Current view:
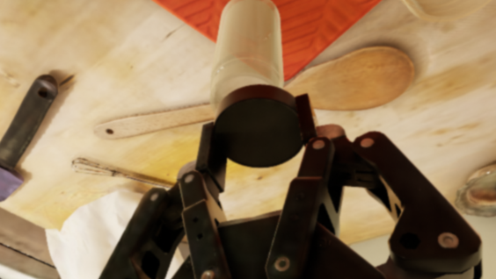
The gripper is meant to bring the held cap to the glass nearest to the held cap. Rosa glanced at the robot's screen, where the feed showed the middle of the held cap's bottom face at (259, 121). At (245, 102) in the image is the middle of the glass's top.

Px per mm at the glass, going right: 1.6
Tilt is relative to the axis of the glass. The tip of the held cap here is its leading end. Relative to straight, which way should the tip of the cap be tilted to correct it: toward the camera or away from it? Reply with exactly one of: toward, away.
toward
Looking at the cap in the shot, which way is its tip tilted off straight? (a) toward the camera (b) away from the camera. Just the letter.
b
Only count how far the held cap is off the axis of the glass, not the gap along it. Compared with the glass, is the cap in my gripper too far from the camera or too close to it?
It's too close to the camera.
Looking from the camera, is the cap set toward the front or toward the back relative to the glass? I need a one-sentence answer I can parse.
It is set toward the front.
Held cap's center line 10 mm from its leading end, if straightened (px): (259, 134)
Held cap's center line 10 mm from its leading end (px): (259, 133)
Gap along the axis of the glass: 21.4 mm
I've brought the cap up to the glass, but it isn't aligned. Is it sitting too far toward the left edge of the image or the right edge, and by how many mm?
The right edge, 8.4 mm
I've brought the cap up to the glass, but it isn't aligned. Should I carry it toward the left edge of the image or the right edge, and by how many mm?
The left edge, 8.4 mm
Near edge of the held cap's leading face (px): (261, 84)
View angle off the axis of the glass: 40°
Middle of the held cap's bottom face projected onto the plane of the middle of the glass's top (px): (259, 97)
